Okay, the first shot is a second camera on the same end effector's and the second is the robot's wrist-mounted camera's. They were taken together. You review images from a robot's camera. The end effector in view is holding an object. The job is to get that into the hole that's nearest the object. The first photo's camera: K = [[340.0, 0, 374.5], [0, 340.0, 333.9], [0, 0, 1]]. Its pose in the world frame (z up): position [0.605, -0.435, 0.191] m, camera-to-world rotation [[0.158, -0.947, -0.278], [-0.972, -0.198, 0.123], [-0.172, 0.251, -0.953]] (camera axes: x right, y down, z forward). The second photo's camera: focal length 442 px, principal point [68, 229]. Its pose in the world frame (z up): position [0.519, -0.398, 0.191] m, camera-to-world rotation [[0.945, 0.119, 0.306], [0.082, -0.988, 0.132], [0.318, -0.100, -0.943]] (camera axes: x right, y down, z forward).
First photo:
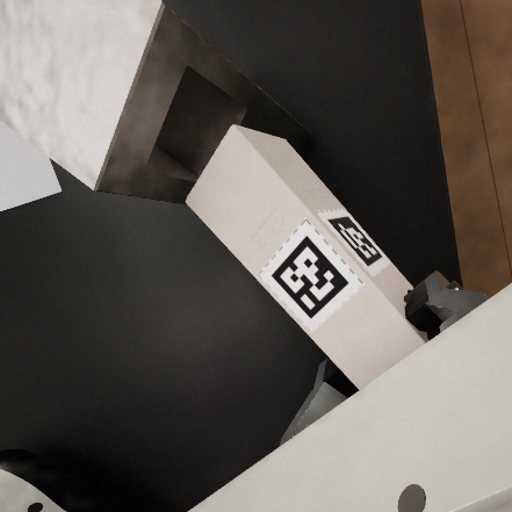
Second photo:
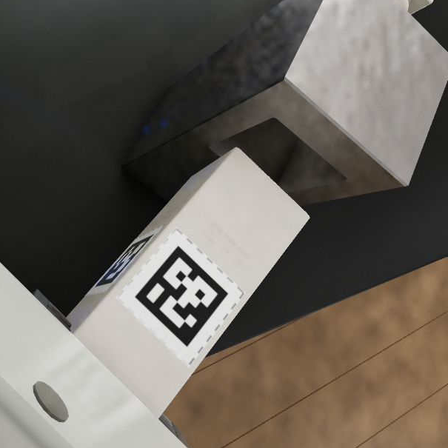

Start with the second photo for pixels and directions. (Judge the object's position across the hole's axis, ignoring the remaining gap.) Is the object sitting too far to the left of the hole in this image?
Yes

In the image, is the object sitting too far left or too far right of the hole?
Left
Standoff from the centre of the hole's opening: 1.4 cm
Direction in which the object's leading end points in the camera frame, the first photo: [-0.66, -0.74, -0.11]
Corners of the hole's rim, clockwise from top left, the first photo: [186, 64], [247, 108], [210, 186], [144, 169]

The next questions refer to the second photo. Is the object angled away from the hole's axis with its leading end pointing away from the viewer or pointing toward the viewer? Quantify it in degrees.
Away, 5°

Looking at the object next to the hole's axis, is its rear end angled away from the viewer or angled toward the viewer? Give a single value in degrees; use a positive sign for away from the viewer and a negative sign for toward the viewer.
-5
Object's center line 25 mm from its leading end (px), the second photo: [202, 246]
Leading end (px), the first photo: [237, 167]
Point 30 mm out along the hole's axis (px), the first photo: [271, 189]
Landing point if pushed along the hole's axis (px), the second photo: [261, 161]

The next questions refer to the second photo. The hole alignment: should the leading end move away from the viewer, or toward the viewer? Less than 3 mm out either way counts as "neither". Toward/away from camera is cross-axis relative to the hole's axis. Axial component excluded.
neither

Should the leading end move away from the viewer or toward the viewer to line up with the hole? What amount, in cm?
Toward, 0.2 cm
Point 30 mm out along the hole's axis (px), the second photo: [237, 235]
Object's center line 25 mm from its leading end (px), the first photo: [286, 222]
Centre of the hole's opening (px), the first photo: [200, 136]
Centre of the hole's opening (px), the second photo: [272, 161]
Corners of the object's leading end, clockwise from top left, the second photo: [191, 176], [237, 144], [312, 216], [251, 234]

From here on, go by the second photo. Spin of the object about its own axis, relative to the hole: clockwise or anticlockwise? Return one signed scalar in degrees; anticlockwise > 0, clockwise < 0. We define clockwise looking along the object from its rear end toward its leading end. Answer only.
9
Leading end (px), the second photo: [245, 194]
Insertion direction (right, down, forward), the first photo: [-0.80, -0.60, -0.01]
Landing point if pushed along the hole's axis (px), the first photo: [205, 143]

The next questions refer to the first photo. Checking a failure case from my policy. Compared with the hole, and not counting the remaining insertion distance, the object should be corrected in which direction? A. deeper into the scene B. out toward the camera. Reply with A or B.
B

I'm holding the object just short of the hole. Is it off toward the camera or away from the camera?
It's off away from the camera.
